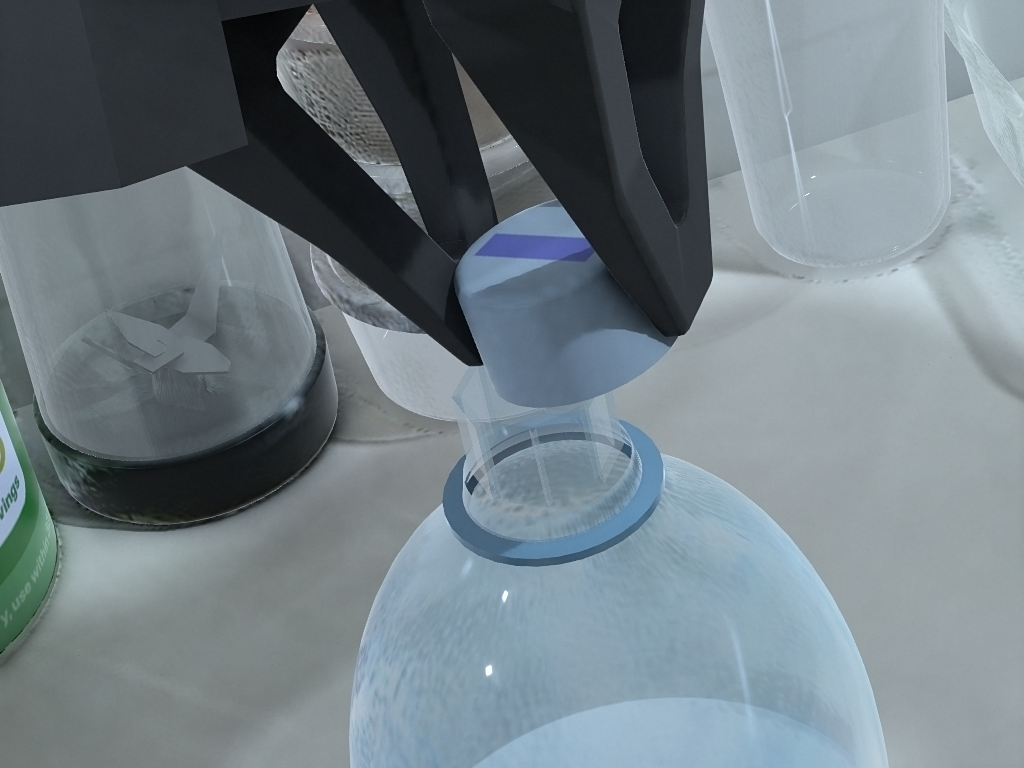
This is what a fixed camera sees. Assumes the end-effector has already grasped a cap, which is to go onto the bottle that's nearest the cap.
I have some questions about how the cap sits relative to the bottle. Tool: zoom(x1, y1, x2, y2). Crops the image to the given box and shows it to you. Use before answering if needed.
zoom(330, 80, 840, 590)
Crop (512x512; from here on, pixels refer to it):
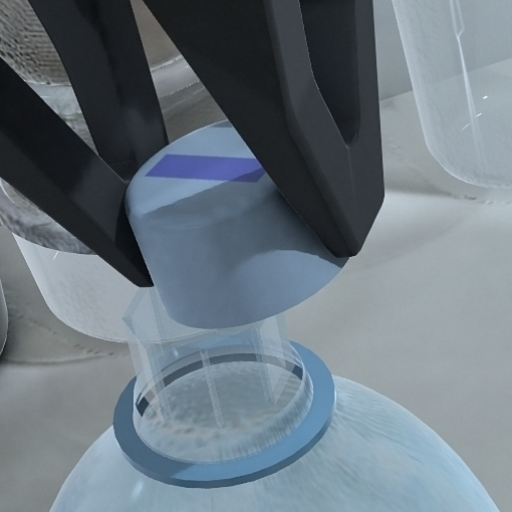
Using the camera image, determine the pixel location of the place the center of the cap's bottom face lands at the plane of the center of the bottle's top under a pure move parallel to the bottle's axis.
(265, 307)
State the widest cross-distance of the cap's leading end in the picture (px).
202 px
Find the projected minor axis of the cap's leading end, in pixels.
96 px
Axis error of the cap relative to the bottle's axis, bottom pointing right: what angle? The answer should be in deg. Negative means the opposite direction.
9
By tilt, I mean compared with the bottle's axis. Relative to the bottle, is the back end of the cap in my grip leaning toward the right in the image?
No
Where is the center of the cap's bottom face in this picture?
(257, 268)
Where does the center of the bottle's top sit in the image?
(200, 305)
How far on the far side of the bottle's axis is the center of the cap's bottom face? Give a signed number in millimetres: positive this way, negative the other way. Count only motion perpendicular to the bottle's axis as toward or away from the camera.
-3.8
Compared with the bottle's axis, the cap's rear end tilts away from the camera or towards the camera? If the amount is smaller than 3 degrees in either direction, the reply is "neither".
away
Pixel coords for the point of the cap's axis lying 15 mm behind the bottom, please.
(220, 180)
